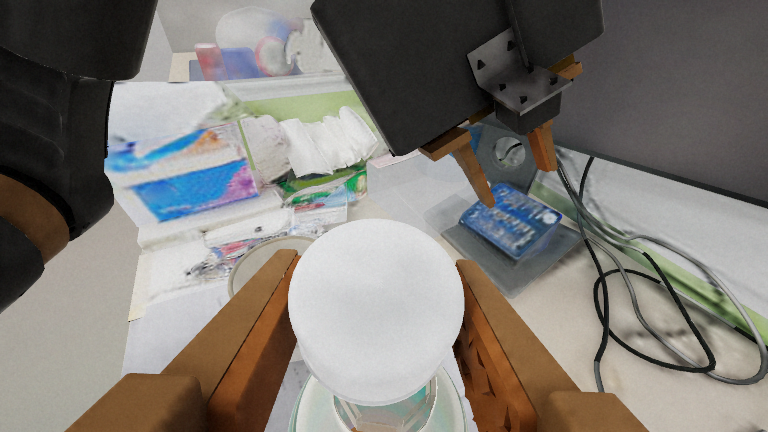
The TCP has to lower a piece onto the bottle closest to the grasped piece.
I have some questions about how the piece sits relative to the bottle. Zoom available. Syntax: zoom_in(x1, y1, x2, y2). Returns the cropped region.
zoom_in(260, 122, 570, 432)
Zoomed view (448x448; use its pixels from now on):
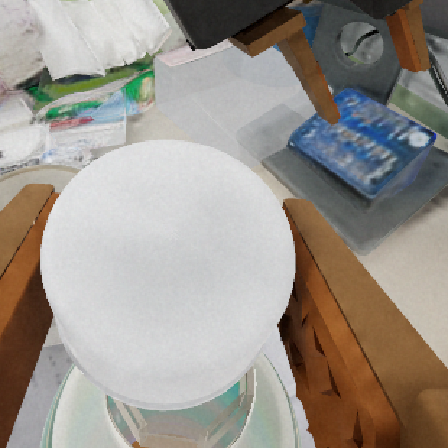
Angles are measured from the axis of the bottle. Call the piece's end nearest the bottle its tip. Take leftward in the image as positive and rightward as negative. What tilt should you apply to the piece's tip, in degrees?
-2°
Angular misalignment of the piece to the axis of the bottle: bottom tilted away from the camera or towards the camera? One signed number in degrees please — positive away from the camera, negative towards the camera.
9
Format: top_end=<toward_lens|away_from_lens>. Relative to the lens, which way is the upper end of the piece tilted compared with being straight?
top_end=toward_lens
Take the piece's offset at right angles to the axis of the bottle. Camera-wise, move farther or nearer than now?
Nearer
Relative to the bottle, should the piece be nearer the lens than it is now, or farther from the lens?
Nearer
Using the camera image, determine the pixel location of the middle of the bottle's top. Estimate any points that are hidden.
(181, 350)
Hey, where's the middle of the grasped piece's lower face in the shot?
(165, 284)
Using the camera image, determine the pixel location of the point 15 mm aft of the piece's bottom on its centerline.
(170, 235)
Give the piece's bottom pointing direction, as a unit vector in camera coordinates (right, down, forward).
[-0.07, 0.65, 0.75]
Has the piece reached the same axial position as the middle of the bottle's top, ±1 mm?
No
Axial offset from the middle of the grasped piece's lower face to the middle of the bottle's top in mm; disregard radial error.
15.6 mm
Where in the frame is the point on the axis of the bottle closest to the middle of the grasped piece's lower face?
(187, 302)
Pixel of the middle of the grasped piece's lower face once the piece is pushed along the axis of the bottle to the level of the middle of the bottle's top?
(163, 334)
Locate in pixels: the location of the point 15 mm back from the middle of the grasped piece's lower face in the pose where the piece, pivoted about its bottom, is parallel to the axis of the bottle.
(167, 217)
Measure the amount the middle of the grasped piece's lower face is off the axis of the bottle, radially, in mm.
4.0 mm
